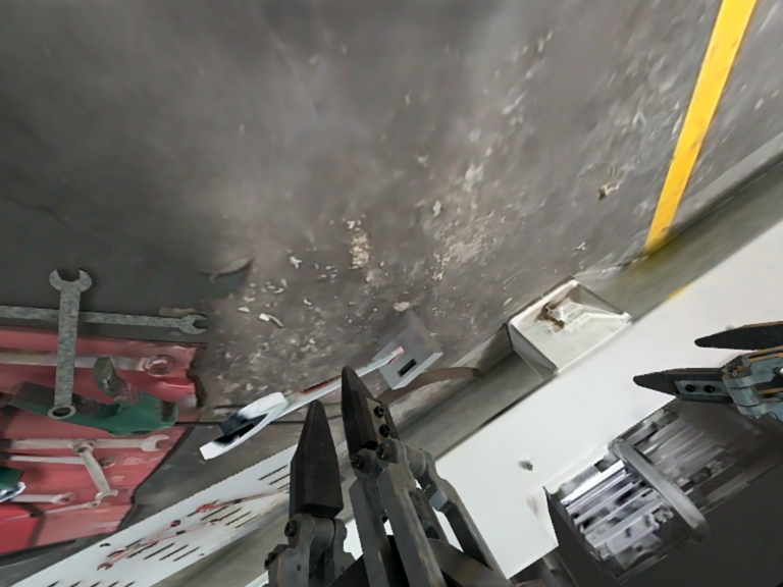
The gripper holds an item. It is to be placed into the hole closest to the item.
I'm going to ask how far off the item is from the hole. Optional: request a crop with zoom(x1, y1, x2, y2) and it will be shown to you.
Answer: zoom(340, 300, 450, 410)
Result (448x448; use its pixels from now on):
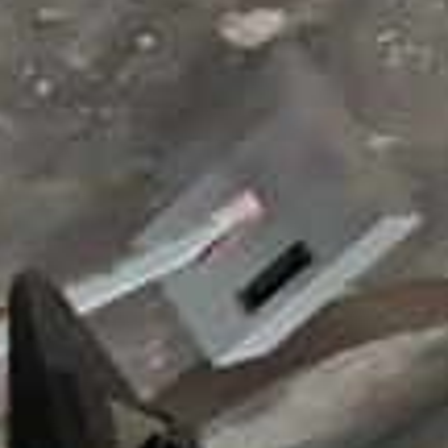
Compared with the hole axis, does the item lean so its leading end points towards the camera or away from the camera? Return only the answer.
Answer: away
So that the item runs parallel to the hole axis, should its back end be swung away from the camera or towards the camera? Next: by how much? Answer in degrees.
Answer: away, 7.4°
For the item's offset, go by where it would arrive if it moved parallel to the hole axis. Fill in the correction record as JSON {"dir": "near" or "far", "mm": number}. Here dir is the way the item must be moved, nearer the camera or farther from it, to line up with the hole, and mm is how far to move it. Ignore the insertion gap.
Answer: {"dir": "far", "mm": 4.5}
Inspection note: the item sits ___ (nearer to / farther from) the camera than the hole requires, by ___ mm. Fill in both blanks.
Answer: Nearer to, 4.5 mm
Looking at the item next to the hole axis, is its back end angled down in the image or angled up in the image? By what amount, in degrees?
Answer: down, 7.7°
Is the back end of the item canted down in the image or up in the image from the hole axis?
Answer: down
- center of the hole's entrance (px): [274, 277]
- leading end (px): [234, 223]
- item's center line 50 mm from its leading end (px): [171, 253]
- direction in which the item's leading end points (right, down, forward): [0.30, 0.08, 0.95]
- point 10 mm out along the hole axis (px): [260, 279]
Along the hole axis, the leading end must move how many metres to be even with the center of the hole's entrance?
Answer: Hard to tell from this far: about 0.0120 to 0.0480 m. A closer look would help.
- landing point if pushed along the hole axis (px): [284, 223]
